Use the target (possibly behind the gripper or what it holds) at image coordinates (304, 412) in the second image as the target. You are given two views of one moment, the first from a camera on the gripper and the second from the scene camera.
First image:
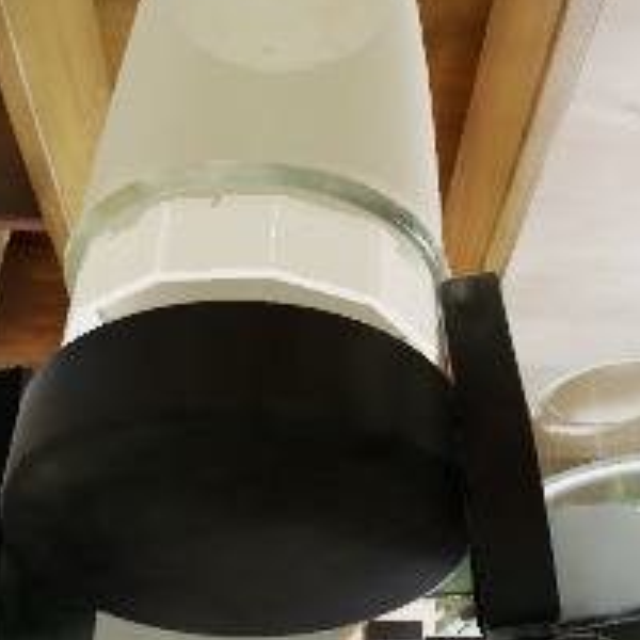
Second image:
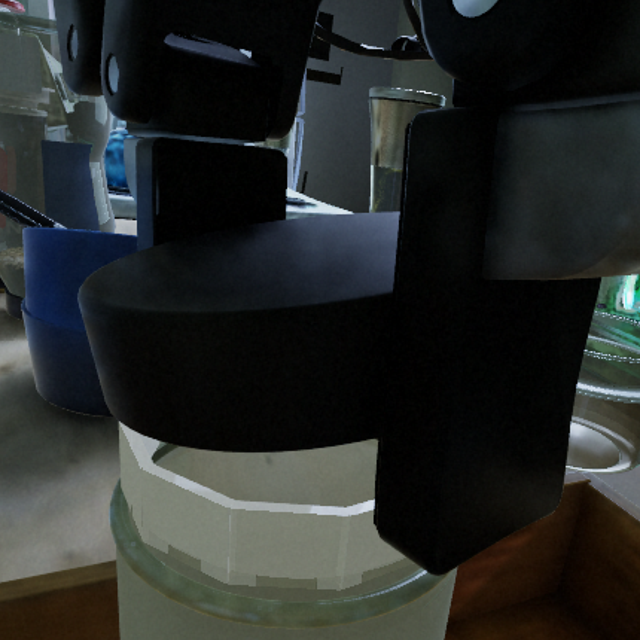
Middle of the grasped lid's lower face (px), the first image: x=242, y=452
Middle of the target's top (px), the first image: x=248, y=379
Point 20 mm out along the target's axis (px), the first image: x=235, y=542
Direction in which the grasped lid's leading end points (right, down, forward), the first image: [0.00, -0.70, 0.72]
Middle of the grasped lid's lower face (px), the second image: x=316, y=348
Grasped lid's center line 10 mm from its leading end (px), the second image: x=306, y=273
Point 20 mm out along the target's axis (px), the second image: x=316, y=263
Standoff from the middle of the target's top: 9 mm
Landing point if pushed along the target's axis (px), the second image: x=311, y=411
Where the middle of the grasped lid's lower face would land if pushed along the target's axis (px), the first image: x=247, y=383
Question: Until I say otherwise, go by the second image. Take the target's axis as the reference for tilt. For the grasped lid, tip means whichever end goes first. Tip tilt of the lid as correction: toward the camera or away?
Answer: As correction, the tip should be tilted 2° toward the camera.
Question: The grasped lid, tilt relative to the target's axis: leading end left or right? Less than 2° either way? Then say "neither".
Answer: Right
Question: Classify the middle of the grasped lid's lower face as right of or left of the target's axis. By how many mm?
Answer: Right, 1 mm
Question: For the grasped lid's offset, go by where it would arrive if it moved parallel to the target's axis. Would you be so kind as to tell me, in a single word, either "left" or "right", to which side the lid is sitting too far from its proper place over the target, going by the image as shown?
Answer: right
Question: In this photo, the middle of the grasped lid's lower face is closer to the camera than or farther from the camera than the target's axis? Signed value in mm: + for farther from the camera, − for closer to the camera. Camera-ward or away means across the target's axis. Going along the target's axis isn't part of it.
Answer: 0
